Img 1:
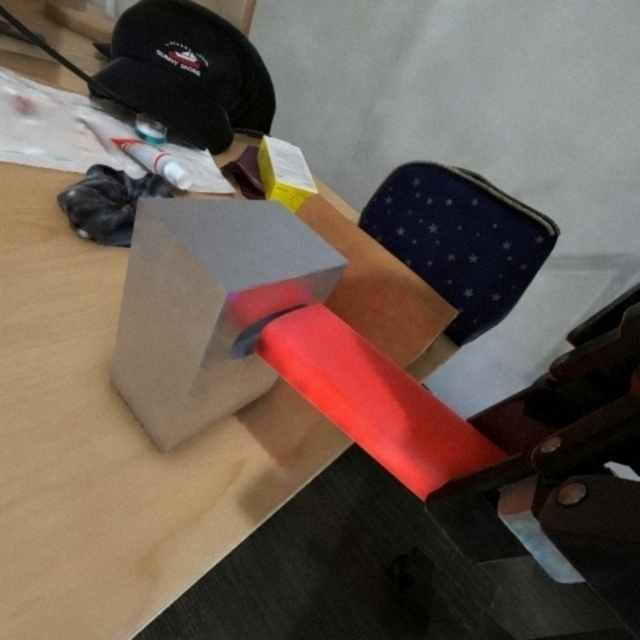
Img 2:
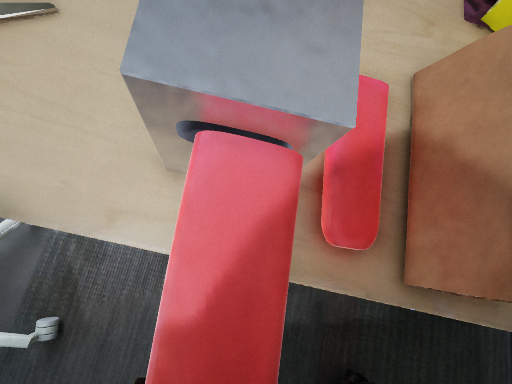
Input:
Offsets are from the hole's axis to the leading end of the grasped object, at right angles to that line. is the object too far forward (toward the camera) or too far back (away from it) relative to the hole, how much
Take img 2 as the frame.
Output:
too far forward, 3 mm
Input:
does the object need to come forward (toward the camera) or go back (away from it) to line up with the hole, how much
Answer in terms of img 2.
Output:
back, 3 mm
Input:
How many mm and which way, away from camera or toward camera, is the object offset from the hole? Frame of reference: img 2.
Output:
3 mm toward the camera.
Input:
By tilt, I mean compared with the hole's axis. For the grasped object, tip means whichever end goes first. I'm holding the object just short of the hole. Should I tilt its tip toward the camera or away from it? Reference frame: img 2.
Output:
Toward the camera.
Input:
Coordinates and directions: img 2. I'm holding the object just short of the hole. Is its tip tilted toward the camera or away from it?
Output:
Away from the camera.
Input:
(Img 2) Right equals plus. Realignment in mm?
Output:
-6 mm
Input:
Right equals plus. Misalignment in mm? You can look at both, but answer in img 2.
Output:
6 mm
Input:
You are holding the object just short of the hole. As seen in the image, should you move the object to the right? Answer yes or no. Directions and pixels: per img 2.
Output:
No
